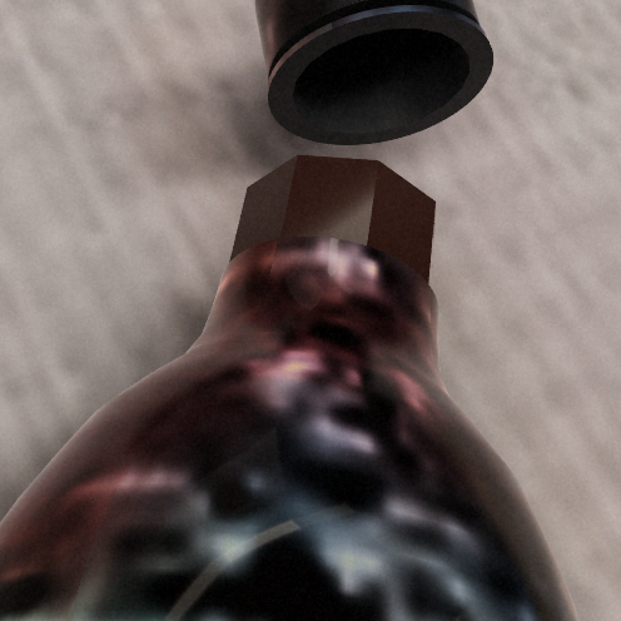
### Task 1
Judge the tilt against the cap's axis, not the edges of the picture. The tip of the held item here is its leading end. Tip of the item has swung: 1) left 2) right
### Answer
2
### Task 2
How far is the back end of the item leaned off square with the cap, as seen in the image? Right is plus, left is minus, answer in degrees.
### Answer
-16°
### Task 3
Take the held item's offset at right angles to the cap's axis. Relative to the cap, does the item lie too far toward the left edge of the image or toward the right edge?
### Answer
It lies too far toward the left edge.
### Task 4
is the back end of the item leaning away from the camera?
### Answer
no
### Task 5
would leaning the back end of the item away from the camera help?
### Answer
yes
